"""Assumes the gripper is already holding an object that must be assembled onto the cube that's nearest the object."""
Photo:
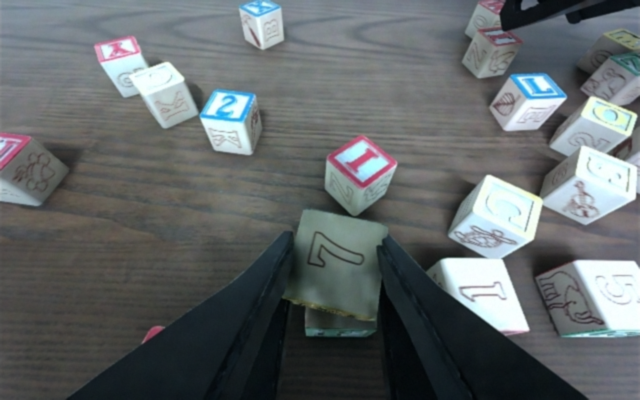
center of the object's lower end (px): [333, 273]
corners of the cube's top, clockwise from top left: [308, 255], [371, 256], [378, 329], [305, 328]
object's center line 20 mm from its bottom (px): [335, 264]
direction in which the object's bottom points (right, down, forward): [0.01, 0.41, 0.91]

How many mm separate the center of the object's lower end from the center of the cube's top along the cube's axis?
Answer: Unclear from nearly end-on: probably 0 to 10 mm. A look from the side would settle it.
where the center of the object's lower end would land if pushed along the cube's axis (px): [333, 276]
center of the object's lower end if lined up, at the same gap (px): [342, 287]
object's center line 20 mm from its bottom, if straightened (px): [337, 256]

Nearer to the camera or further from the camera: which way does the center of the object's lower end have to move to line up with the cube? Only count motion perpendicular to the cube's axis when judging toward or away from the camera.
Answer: nearer

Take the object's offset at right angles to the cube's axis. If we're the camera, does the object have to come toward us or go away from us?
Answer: toward us

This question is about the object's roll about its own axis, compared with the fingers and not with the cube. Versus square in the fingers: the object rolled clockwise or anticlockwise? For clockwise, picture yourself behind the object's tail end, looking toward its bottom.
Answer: clockwise

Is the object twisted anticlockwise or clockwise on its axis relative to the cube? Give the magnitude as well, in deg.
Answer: 12° clockwise

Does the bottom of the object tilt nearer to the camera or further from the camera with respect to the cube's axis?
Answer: further
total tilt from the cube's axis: 8°
